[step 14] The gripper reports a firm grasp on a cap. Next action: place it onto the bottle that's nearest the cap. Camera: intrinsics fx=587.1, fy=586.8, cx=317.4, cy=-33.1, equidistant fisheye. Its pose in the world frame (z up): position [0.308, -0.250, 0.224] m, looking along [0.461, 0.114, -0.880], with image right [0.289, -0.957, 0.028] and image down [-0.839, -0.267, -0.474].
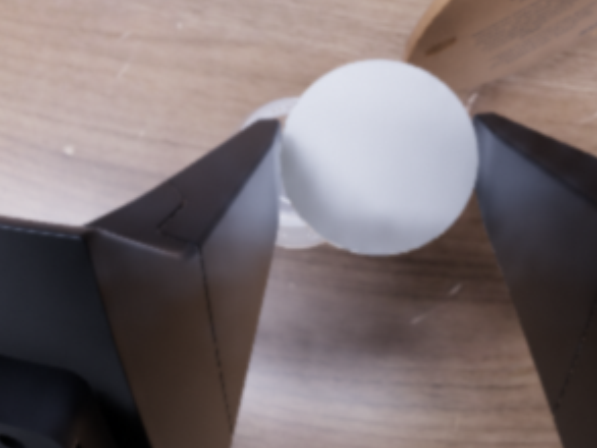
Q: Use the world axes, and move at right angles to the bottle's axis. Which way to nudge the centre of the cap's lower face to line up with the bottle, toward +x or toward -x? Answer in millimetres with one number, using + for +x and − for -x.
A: 2
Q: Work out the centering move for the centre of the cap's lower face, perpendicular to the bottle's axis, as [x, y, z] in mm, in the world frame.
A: [1.7, 17.2, 0.0]
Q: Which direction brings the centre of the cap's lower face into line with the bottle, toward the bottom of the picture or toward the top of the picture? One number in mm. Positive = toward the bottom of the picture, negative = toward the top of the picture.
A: -7
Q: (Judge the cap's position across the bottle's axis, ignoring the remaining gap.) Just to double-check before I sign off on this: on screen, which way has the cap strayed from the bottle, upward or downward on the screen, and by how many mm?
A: Downward, 7 mm
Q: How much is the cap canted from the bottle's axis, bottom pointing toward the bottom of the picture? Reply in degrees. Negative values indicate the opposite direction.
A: -2
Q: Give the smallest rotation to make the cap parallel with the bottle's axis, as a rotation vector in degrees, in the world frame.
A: [0, 3, 0]
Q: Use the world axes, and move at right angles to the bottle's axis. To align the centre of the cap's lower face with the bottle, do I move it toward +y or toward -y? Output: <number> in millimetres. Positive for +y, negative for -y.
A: 17
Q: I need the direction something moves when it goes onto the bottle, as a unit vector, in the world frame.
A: [0.00, 0.00, -1.00]
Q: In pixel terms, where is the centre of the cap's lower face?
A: [371, 166]
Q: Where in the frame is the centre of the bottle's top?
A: [295, 155]
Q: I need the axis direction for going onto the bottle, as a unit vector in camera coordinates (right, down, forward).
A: [-0.03, 0.47, 0.88]
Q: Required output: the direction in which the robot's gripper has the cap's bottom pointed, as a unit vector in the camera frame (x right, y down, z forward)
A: [-0.01, 0.44, 0.90]
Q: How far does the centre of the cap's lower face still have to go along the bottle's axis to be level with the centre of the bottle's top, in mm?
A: Hard to tell from nearly end-on: roughly 15 to 31 mm. A side view would settle it.
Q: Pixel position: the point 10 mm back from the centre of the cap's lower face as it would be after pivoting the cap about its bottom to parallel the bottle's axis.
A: [377, 158]
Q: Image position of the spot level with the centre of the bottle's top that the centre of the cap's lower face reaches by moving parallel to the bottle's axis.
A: [359, 181]
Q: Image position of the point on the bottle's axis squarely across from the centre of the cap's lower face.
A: [294, 135]
